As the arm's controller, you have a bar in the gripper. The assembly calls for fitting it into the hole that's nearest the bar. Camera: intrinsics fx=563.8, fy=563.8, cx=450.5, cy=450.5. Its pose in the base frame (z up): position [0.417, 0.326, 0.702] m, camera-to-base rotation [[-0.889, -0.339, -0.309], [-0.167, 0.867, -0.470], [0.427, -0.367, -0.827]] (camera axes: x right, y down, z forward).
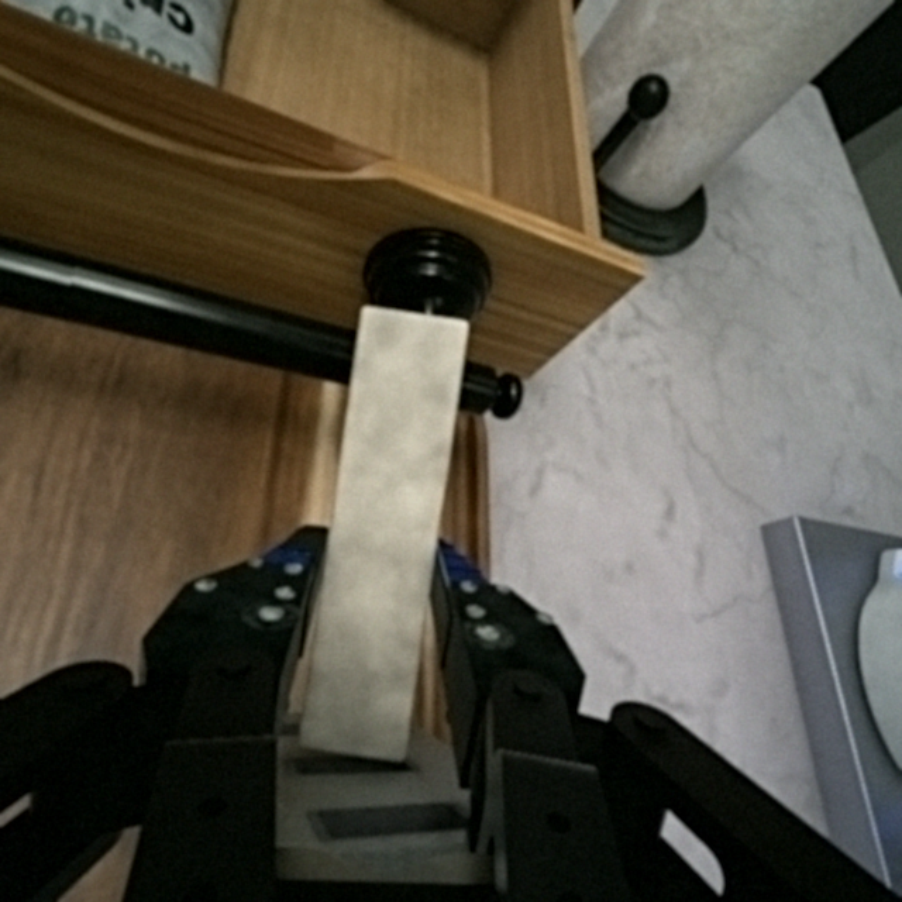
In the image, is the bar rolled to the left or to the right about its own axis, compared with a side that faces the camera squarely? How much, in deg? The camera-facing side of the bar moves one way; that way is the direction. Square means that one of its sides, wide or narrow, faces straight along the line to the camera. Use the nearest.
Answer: 5 degrees left
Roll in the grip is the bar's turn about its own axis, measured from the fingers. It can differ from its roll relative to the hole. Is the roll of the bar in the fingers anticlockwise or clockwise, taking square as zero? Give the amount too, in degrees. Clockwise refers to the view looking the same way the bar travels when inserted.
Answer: 8 degrees clockwise
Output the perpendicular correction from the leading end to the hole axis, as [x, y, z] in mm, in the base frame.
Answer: [-0.3, -0.1, 0.0]
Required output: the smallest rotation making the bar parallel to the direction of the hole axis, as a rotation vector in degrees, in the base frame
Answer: [14, 2, -3]
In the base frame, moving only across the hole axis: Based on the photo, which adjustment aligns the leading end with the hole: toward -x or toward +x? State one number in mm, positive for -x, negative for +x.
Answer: 0.3
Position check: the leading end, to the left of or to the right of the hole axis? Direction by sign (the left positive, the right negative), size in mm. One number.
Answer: 0.3
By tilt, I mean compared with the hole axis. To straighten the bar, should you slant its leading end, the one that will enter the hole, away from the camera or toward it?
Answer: toward
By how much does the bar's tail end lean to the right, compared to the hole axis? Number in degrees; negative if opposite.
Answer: 1
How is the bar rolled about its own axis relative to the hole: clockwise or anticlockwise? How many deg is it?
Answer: 22 degrees clockwise
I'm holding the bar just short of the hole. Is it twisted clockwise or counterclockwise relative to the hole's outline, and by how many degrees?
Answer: Clockwise, 22 degrees.
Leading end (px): [353, 746]
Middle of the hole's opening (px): [352, 764]
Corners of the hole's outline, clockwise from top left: [289, 758], [398, 755], [415, 771], [298, 775]
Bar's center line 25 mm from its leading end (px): [366, 659]
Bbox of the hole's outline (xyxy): [289, 755, 415, 775]
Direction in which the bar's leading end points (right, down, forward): [-0.15, 0.99, 0.00]
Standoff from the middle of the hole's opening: 4.9 mm
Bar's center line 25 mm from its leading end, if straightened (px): [365, 653]
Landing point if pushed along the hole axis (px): [351, 764]
